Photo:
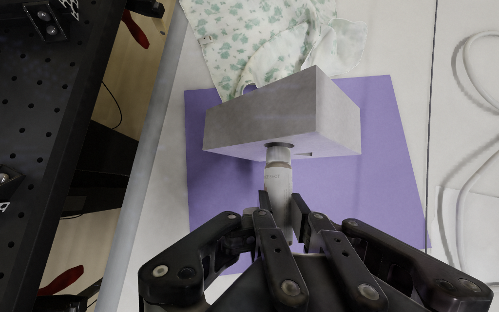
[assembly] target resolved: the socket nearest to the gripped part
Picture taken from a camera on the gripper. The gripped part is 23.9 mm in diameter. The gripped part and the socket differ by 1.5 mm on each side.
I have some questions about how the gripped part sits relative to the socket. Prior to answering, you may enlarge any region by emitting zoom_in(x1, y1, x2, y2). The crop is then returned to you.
zoom_in(210, 140, 330, 260)
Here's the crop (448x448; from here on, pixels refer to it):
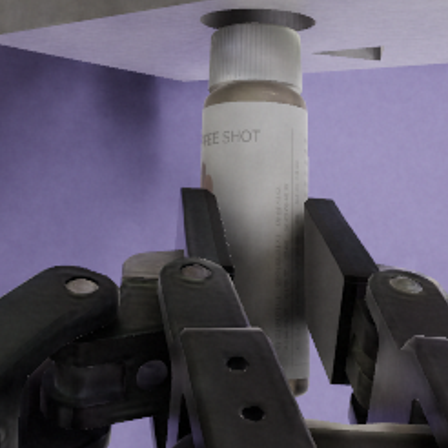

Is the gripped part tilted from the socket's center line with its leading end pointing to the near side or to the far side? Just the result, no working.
far side

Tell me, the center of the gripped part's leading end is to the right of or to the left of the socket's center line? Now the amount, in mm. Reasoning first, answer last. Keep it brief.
Leading end at (255, 35), socket at (257, 22)
Gap along the axis ≈ 2.7 mm
Pushed straight in, it lands at (255, 24)
Its miss has a component of 1.3 px left
Scale that way ≈ 4.29 px/mm
Offset = 1.3 / 4.29 = 0.3 mm
Answer: 0.3 mm left
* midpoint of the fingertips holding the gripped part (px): (252, 234)
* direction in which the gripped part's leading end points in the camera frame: [0.05, -0.96, 0.28]
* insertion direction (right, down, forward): [0.06, -0.99, 0.16]
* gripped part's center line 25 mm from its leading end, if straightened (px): (251, 141)
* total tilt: 7°
